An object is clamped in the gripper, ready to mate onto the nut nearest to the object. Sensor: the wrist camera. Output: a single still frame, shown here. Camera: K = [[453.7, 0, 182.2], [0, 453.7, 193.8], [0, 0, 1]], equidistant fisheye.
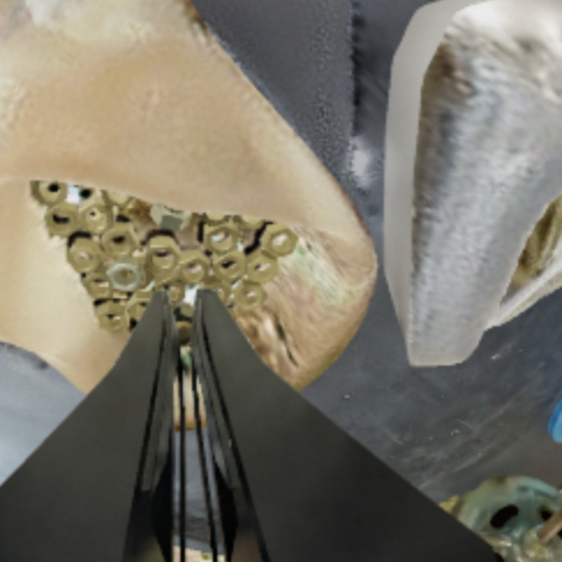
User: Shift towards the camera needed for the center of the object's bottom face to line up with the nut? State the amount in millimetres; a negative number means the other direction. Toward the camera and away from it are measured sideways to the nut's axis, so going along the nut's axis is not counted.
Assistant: 0

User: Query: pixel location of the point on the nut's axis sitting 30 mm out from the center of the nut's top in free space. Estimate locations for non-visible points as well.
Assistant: (171, 384)

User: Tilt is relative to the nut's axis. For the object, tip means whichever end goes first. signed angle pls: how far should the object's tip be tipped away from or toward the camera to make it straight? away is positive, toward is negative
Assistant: -10°

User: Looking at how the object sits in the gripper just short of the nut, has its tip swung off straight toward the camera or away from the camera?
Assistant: Its tip has swung 10° away from the camera.

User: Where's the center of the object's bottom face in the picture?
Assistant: (182, 321)

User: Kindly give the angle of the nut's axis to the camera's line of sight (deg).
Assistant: 39°

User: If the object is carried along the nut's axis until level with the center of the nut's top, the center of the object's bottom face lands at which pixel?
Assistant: (180, 292)

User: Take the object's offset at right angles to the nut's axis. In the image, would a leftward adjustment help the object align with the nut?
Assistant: Yes

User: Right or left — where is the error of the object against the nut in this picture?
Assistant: Right

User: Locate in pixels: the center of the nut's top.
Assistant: (170, 292)
